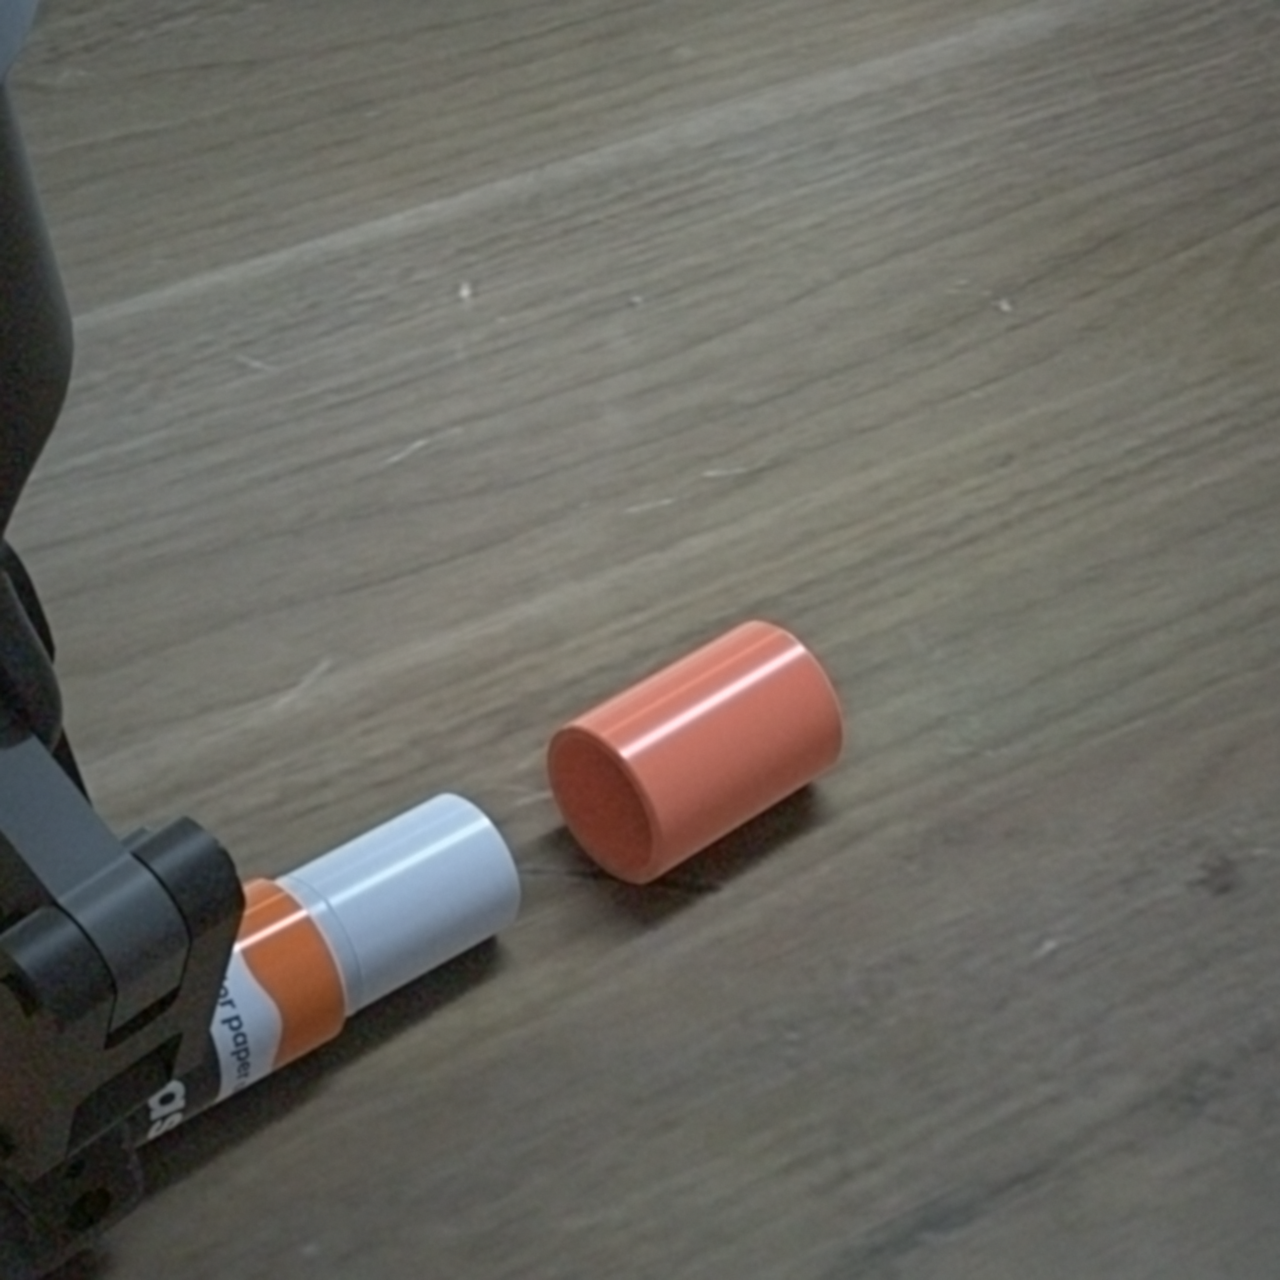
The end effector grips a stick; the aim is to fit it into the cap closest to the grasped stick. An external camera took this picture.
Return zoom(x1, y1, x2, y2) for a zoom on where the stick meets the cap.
zoom(130, 560, 850, 1280)
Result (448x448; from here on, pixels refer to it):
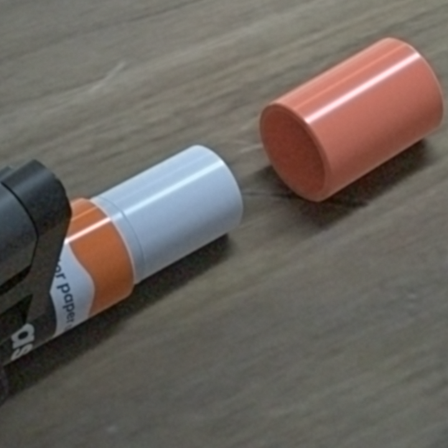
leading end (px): (213, 187)
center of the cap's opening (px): (294, 152)
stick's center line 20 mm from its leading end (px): (143, 224)

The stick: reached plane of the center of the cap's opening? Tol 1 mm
no
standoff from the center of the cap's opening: 19.4 mm
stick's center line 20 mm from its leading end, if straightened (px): (143, 228)
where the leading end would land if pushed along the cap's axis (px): (279, 148)

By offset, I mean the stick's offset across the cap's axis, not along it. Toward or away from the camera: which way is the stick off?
Away from the camera

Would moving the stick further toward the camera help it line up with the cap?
Yes

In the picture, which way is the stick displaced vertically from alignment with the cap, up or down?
Up

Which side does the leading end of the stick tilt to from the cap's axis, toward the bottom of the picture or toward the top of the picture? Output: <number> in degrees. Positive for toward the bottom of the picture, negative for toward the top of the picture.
2

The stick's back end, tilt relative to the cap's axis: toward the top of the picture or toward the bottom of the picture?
up

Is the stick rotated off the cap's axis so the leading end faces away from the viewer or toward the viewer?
away
